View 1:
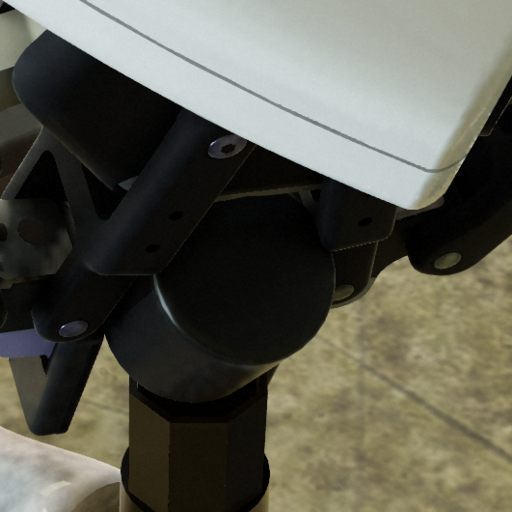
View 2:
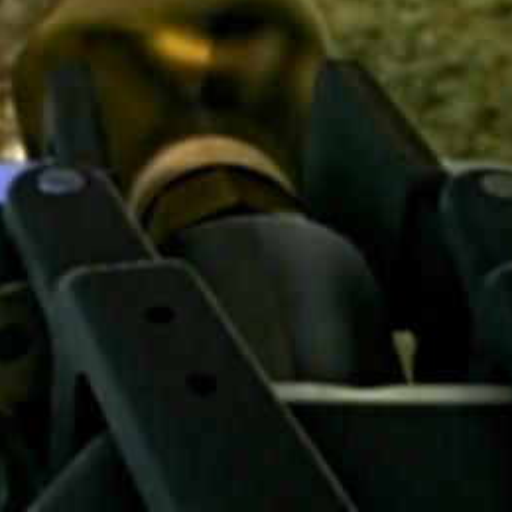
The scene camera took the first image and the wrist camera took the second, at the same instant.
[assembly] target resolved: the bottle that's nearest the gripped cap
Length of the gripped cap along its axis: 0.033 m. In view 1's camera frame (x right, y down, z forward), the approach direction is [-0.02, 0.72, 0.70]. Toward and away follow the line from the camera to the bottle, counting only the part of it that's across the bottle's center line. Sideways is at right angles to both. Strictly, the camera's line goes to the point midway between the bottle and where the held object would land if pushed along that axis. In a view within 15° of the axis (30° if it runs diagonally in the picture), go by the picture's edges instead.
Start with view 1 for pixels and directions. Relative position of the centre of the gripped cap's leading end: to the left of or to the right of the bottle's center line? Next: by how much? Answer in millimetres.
left, 3 mm
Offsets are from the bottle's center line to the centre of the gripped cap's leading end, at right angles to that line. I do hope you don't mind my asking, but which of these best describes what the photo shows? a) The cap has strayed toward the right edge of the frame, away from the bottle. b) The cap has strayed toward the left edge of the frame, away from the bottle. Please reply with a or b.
b
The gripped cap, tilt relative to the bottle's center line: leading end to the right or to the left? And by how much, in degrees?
left, 17°
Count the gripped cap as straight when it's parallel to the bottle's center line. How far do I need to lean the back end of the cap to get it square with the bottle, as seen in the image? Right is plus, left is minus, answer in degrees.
-17°
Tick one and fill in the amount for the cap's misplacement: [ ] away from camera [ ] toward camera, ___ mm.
Away from camera, 3 mm
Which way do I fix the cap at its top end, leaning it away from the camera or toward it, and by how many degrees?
Away from the camera, 31°
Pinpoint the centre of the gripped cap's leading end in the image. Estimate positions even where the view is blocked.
(185, 315)
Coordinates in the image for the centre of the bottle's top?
(198, 372)
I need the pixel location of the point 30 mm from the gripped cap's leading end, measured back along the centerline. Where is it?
(241, 272)
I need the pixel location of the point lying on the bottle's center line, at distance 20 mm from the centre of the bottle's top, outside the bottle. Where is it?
(201, 288)
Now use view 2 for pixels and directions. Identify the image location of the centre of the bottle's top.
(242, 298)
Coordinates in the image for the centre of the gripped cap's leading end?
(242, 294)
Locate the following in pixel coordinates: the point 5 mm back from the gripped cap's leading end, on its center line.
(249, 328)
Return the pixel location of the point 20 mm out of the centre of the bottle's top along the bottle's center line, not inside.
(262, 349)
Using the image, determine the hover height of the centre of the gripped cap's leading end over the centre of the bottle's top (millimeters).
11 mm
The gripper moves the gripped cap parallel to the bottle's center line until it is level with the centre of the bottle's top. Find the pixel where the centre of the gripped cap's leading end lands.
(233, 270)
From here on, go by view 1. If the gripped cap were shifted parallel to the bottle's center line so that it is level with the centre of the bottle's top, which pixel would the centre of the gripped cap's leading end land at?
(184, 360)
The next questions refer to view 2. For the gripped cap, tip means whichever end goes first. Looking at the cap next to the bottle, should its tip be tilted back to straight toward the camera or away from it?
Its tip should be tilted back away from the camera.
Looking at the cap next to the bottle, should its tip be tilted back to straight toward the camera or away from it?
Its tip should be tilted back away from the camera.
